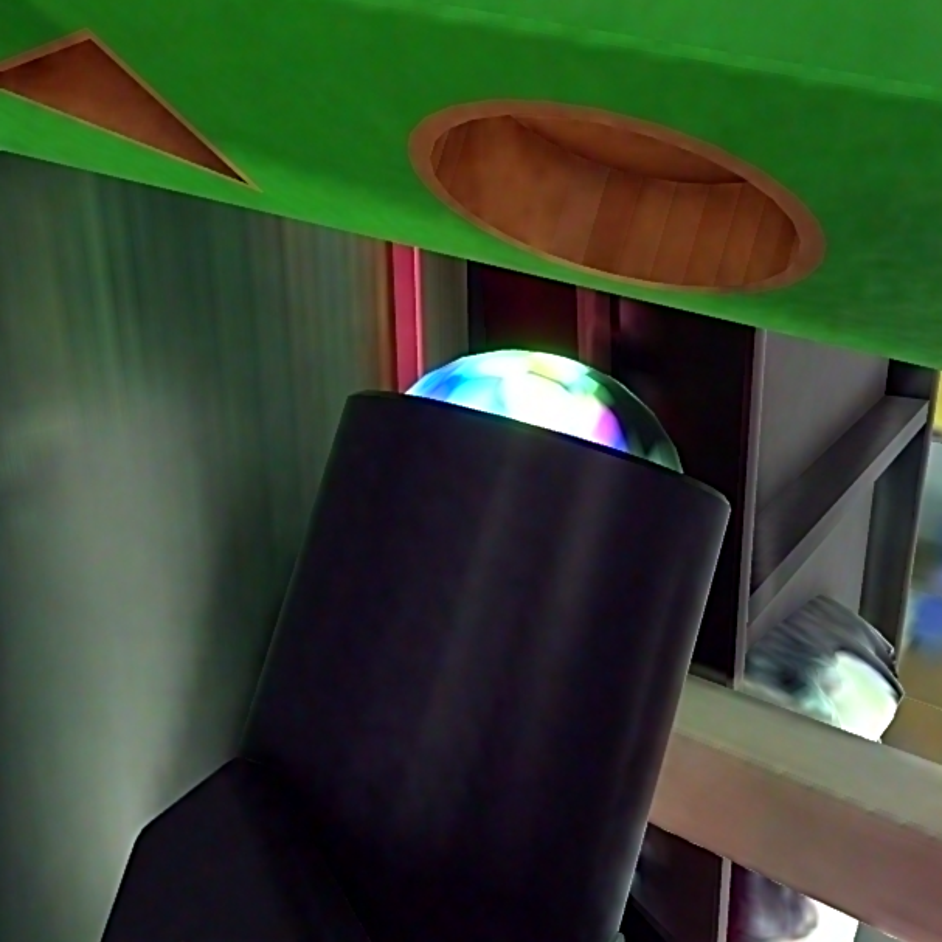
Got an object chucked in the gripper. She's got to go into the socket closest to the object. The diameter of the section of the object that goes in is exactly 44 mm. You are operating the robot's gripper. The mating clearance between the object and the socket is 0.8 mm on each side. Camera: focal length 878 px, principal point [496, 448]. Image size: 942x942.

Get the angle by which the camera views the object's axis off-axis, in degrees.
78 degrees

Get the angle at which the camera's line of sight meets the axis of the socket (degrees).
69 degrees

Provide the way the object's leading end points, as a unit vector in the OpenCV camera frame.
[0.28, -0.96, 0.09]

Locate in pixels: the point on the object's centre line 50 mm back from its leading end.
[437, 797]

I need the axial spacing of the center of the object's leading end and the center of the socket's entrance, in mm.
20.1 mm

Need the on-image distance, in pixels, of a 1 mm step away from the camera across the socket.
3.0

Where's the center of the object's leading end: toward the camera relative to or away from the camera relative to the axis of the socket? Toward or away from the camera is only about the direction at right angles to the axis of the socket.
Toward

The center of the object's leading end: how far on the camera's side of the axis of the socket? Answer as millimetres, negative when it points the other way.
5.7

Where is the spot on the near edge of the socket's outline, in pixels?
[633, 131]

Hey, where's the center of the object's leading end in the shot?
[563, 362]

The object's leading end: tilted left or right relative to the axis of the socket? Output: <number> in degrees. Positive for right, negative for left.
0

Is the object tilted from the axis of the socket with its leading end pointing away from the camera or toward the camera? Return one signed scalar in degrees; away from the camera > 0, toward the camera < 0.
1

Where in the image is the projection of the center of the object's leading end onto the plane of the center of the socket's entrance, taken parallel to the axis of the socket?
[612, 196]
